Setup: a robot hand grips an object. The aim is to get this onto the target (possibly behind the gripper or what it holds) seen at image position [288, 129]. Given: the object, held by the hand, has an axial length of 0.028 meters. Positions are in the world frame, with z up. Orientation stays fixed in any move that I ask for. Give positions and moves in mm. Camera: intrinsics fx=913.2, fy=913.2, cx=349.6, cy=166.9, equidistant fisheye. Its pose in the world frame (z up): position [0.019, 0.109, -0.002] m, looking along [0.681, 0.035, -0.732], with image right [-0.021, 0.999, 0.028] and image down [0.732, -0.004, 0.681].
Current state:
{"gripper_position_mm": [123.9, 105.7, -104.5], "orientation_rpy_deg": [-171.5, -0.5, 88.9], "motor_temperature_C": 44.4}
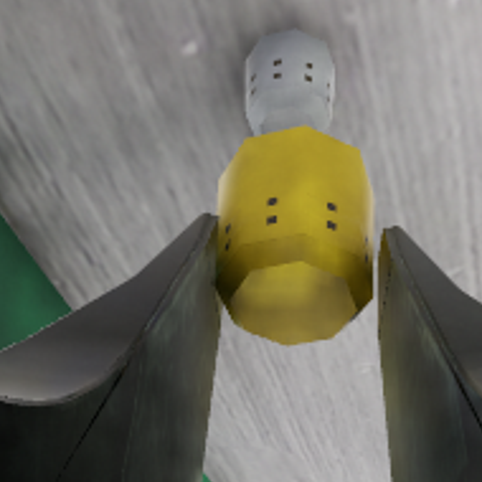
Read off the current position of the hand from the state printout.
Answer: [123.9, 105.7, -104.5]
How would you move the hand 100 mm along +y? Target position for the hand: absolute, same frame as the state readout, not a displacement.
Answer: [123.9, 205.7, -104.5]
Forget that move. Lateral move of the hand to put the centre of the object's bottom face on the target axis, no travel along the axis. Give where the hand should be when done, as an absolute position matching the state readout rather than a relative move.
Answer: [128.0, 103.7, -104.5]
